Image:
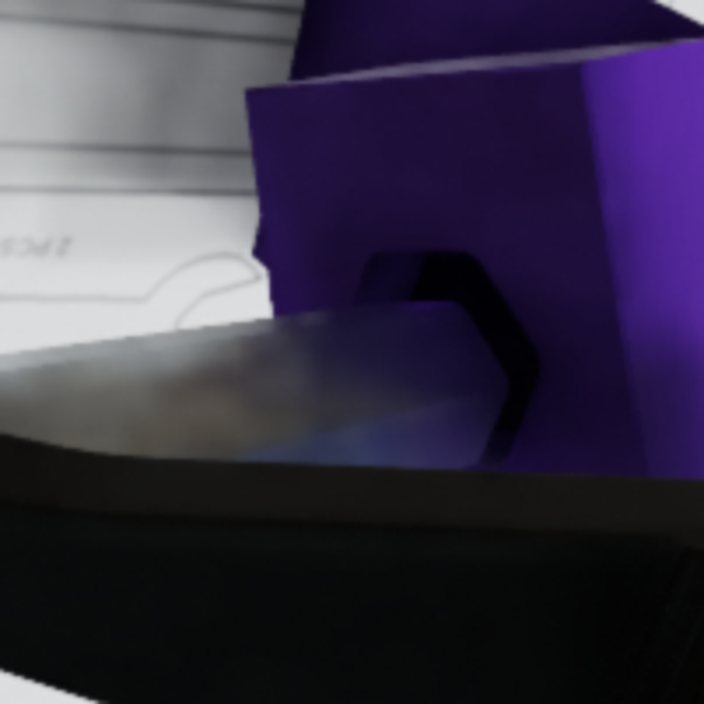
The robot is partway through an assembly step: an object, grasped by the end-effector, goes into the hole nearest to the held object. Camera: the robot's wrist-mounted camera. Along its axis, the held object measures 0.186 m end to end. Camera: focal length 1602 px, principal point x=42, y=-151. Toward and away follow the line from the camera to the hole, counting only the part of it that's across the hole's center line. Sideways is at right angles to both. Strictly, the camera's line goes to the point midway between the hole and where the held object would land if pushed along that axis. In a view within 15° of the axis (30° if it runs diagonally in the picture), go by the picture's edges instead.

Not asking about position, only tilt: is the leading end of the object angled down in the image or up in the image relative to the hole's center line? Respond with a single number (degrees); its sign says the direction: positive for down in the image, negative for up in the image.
5

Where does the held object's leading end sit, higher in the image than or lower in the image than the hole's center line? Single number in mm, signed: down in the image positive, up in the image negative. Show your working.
Leading end at x=427, y=381, hole at x=434, y=356
Gap along the axis ≈ 3.0 mm
Pushed straight in, it lands at x=441, y=375
Its miss has a component of 20.4 px down in the image
Scale that way ≈ 10.11 px/mm
Offset = 20.4 / 10.11 = 2.0 mm
Answer: 2.0

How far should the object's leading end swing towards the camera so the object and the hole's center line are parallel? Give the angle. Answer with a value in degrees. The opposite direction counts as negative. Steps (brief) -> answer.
If it were straight, the object would be seen about 33° from end-on
It's seen about 26° from end-on
Its tail end leans 33 - 26 = 7° closer to the camera, so its leading end points farther from the camera
Answer: 7
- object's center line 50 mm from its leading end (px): x=164, y=442
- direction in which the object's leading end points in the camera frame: [0.61, 0.16, 0.78]
